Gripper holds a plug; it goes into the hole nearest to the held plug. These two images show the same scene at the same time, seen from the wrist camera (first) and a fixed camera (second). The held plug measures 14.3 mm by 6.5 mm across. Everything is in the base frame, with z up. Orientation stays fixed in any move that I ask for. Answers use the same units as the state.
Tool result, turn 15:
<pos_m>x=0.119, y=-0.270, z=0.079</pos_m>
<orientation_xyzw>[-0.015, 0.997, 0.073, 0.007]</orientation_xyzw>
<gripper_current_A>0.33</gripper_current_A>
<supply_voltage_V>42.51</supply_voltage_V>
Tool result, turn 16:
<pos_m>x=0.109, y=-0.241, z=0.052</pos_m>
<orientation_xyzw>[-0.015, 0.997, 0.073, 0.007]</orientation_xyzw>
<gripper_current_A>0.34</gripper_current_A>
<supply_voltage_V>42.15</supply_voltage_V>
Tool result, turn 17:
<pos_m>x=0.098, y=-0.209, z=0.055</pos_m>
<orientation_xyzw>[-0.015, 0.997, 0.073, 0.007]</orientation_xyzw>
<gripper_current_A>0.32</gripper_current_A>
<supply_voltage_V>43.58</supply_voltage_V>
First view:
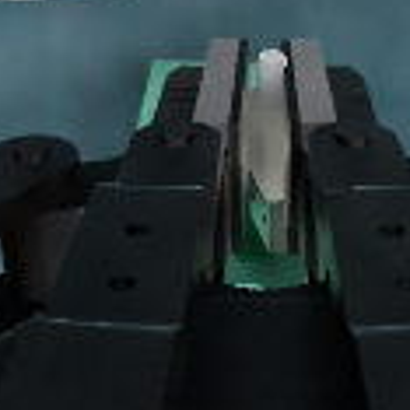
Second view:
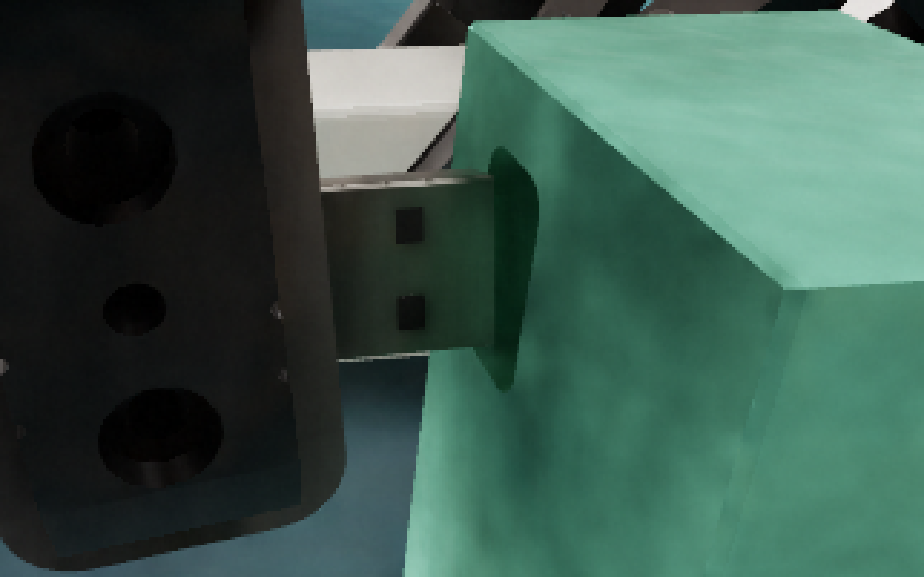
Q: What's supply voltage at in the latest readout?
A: 43.58 V

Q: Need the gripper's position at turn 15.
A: x=0.119, y=-0.270, z=0.079
